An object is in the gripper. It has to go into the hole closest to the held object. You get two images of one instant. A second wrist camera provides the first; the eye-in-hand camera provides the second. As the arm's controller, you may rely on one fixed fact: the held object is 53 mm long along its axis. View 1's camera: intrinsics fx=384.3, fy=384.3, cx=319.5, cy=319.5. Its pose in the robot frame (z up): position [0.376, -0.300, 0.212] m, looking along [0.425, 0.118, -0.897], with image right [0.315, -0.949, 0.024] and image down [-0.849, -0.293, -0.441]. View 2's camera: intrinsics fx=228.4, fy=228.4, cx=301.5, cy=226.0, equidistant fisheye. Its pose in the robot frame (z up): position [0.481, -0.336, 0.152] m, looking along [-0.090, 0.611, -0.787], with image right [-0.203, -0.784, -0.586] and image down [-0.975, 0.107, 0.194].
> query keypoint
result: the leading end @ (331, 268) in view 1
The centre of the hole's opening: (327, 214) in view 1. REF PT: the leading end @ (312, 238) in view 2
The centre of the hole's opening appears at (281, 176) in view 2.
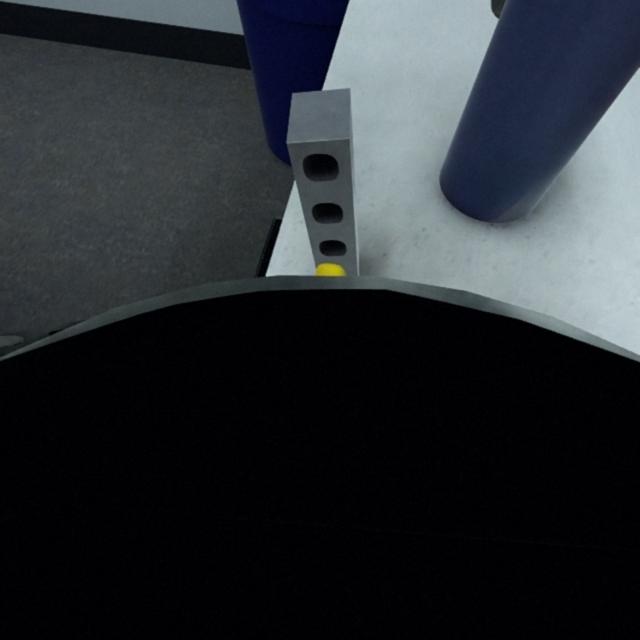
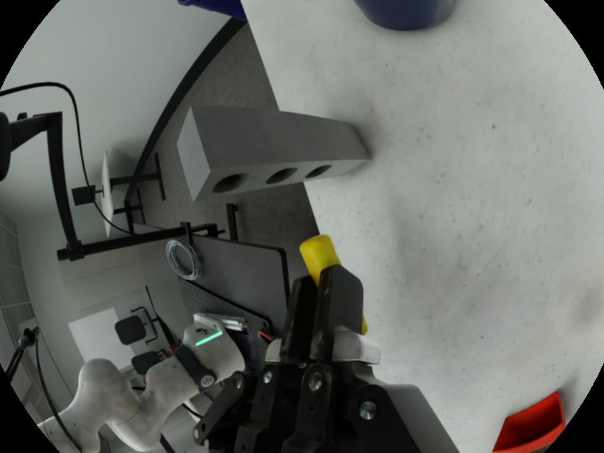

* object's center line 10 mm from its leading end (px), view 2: (321, 258)
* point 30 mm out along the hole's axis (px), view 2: (308, 234)
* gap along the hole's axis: 32.0 mm
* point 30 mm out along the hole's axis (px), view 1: (325, 266)
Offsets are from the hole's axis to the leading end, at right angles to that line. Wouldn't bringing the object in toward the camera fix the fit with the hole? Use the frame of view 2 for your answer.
No
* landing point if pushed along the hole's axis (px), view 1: (333, 211)
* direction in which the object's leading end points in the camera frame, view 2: [-0.41, -0.91, 0.00]
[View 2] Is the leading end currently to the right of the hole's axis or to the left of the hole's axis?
right
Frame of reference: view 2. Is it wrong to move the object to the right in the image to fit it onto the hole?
Yes
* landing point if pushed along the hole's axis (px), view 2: (282, 172)
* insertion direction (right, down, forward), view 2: [-0.41, -0.91, 0.08]
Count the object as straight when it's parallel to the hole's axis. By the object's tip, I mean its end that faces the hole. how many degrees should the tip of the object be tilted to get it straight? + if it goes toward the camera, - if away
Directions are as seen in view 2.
-5°
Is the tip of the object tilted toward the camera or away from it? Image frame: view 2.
toward
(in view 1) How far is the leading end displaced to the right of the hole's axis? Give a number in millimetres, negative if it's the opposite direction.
2.9
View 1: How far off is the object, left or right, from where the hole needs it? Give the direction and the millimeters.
2.9 mm right
